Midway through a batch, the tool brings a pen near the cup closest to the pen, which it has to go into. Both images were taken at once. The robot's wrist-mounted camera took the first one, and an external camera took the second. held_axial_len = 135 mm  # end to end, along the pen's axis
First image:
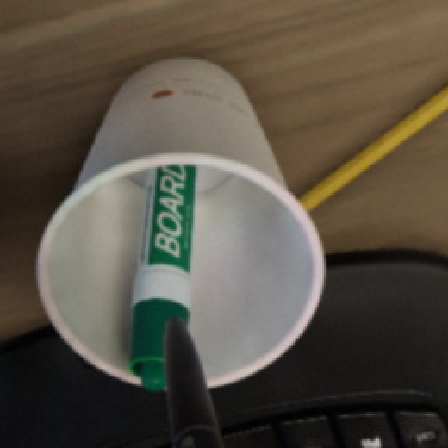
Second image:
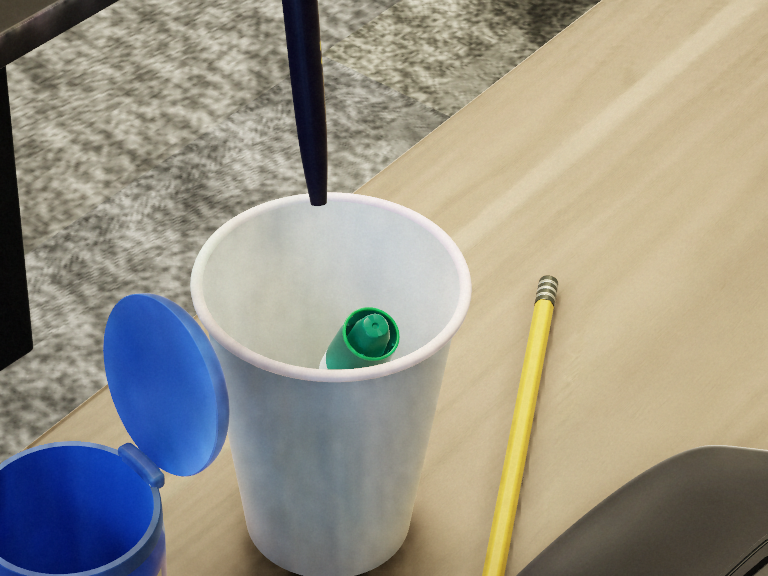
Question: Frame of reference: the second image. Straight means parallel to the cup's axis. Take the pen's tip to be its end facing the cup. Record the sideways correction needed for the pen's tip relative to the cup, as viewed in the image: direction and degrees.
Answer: Left, 6°
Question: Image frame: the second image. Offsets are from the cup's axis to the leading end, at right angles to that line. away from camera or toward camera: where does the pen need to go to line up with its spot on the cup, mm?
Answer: toward camera, 4 mm
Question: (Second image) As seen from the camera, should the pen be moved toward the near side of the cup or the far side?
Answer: near
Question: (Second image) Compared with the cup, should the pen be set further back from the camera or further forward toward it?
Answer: Further forward
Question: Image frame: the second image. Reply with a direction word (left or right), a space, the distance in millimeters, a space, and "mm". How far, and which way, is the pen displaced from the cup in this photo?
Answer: left 5 mm
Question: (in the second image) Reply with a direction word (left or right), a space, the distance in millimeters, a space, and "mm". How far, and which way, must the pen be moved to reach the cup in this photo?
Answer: right 5 mm
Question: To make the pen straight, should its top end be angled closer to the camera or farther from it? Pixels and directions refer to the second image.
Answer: It should be angled closer to the camera.
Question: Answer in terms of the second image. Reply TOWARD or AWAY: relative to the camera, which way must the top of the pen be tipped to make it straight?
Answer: TOWARD
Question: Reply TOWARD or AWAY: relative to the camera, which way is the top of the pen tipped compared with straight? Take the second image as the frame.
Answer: AWAY
